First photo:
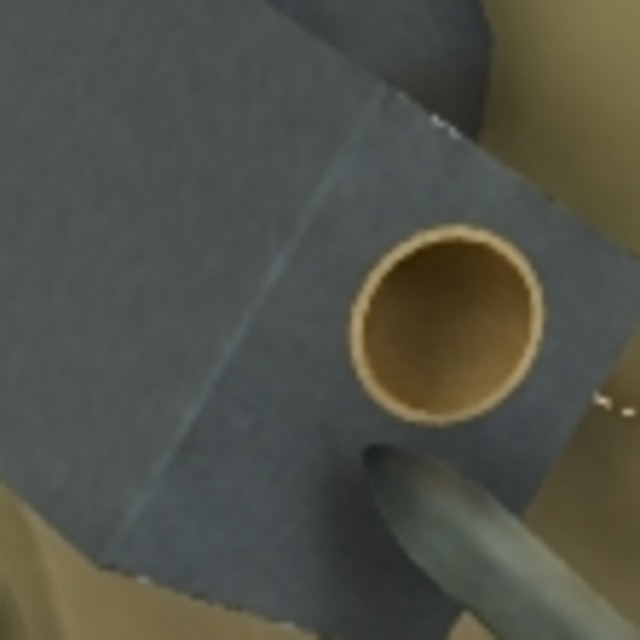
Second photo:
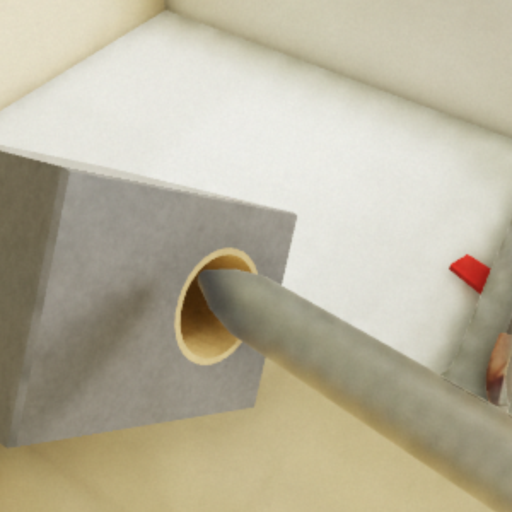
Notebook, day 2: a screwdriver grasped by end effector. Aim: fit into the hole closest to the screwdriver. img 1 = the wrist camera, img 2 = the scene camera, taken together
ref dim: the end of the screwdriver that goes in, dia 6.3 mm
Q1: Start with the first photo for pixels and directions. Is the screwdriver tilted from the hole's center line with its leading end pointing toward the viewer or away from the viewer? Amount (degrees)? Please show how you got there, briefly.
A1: If it were straight, the screwdriver would be seen about 41° from end-on
It's seen about 50° from end-on
Its tail end leans 50 - 41 = 9° away from the viewer, so its leading end points toward the viewer
=> Toward, 9 deg

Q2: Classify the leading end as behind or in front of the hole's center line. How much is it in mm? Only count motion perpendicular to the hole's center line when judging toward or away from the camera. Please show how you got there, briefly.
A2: The first photo: leading end at (372, 451), hole at (450, 328)
The second photo: leading end at (203, 277), hole at (219, 306)
Let g be the gap along the axis, d the offset away from the first photo's camera, and s the offset downward in the first photo
s ≈ 9.4 mm
In the first photo it looks 0.6 mm out along the axis: 0.65 g + 0.76 d - 0.04 s = 0.6
In the second photo it looks -2.2 mm across the axis (down is positive): 1.0 d + 0.06 s = -2.2
Solving: g = 4.7 mm, d = -2.8 mm
=> In front, 2.8 mm

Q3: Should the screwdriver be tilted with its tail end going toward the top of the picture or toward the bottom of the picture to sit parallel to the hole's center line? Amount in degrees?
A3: Up, 5 deg

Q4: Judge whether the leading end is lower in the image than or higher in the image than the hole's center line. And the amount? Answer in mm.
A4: Lower, 9.4 mm

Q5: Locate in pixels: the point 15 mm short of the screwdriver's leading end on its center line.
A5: (525, 596)

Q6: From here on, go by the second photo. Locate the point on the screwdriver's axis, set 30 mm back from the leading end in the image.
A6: (450, 426)

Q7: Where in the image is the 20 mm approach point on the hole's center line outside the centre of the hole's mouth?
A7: (367, 361)

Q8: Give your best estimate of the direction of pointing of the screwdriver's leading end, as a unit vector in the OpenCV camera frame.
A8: [-0.68, -0.35, 0.65]

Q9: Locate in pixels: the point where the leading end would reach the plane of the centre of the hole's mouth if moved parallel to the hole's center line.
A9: (170, 266)

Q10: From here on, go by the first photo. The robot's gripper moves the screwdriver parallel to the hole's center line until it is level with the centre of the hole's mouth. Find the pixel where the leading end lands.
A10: (329, 417)

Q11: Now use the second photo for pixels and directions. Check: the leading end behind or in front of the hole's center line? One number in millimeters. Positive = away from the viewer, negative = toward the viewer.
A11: -9.5

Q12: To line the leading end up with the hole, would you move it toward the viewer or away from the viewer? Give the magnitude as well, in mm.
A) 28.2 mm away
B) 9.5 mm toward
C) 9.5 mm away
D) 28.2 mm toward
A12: C
